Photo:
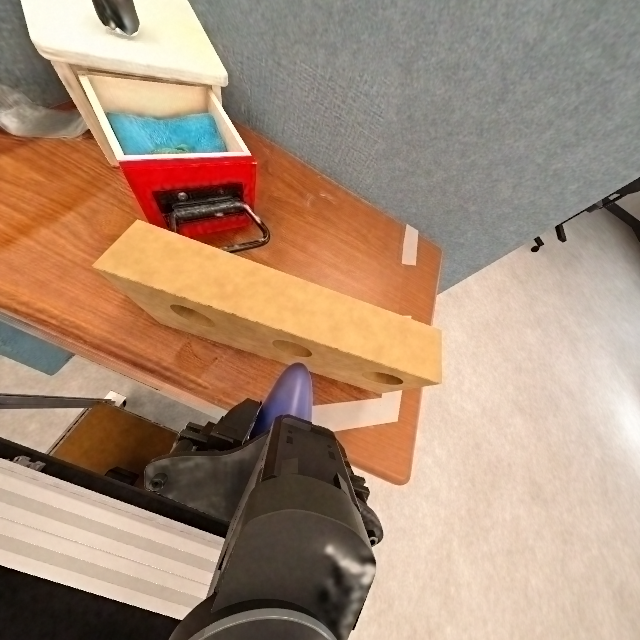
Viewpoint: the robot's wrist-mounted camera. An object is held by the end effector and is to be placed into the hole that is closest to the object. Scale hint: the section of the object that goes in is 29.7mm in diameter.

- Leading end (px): x=300, y=362
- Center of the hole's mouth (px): x=292, y=349
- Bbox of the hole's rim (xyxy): [272, 340, 312, 357]
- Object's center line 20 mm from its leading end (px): x=293, y=388
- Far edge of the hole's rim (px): x=290, y=354
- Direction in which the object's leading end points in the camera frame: [0.23, -0.85, 0.47]
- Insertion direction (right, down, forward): [0.25, -0.86, 0.44]
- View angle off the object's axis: 75°
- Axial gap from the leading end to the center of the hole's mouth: 9 mm
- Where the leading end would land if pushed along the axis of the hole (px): x=303, y=352
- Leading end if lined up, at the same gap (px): x=288, y=359
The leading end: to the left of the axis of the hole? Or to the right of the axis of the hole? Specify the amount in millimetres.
Right, 10 mm
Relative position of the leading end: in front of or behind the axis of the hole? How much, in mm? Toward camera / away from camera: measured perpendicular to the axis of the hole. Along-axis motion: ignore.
Can't tell exactly from this view: probably between 6 mm in front and 6 mm behind. I'd look again from closer, or from another side.
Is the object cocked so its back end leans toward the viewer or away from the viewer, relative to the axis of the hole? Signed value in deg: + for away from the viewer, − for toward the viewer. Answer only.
-2
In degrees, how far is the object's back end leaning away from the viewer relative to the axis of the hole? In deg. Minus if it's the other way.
-2
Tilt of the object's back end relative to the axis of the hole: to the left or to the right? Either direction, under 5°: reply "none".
none
